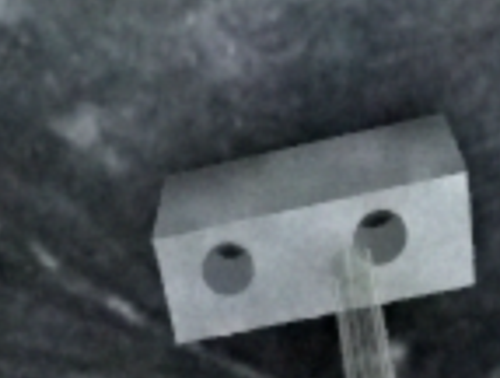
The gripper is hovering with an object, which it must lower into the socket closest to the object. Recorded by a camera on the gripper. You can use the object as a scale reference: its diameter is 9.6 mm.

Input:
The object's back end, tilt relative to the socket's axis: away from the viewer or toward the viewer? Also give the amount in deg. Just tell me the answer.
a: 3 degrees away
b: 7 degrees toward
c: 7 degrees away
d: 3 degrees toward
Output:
c

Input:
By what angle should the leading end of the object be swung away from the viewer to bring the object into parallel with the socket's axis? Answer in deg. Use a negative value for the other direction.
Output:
+7

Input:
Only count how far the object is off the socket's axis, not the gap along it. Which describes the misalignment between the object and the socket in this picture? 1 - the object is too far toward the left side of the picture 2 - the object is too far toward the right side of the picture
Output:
1

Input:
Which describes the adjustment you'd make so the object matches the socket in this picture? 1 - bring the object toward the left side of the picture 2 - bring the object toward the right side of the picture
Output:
2

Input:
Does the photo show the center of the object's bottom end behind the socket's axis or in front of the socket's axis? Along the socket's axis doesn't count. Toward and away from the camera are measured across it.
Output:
Behind

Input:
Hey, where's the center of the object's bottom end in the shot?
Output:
[351, 262]

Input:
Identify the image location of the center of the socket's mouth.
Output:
[380, 237]

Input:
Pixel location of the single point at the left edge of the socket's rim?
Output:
[353, 244]

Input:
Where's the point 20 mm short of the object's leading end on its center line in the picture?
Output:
[358, 306]

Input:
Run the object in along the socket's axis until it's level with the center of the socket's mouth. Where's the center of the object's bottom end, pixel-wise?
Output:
[350, 257]

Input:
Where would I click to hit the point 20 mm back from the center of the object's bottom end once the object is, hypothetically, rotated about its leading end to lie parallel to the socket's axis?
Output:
[356, 295]
